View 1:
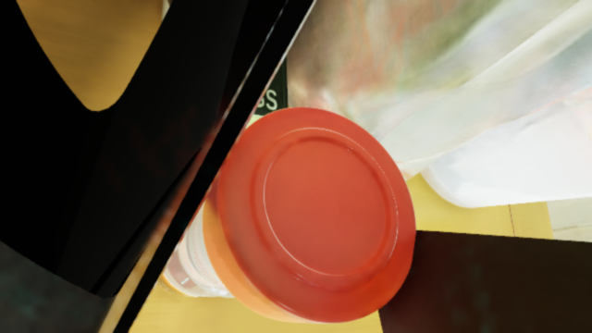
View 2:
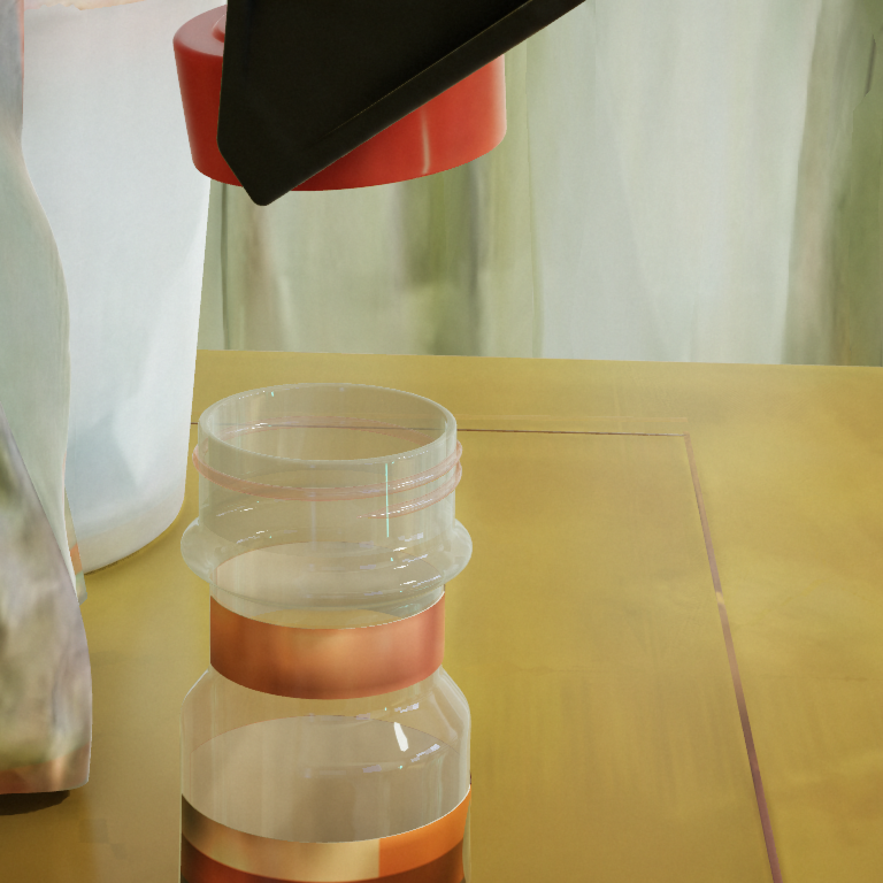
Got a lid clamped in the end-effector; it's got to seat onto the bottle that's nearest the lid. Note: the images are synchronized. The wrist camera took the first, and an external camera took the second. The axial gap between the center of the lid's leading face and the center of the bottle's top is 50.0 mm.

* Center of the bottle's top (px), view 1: [254, 233]
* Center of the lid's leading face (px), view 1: [293, 224]
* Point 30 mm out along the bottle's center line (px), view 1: [288, 223]
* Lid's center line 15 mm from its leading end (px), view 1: [318, 209]
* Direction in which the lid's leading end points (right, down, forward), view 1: [-0.42, 0.37, 0.83]
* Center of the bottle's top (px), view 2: [327, 420]
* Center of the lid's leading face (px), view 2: [349, 144]
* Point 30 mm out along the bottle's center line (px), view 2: [329, 249]
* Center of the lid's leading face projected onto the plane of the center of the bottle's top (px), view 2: [346, 437]
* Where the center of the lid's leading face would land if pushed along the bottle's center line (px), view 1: [232, 241]
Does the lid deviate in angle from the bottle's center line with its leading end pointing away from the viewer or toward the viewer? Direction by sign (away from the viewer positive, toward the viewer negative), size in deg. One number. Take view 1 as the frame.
1
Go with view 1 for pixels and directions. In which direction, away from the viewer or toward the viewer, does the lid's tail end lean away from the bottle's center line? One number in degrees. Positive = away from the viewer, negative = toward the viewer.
-1
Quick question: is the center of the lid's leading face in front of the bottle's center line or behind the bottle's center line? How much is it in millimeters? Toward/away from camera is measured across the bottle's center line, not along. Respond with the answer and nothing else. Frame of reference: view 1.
9.6 mm in front
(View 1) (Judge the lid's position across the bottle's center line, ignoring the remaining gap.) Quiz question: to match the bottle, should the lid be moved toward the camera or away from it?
Away from it
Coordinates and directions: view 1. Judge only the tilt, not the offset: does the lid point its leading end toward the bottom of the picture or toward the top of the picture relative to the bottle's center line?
Down
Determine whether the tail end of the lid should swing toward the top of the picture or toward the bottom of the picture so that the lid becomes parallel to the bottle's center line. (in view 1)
Down
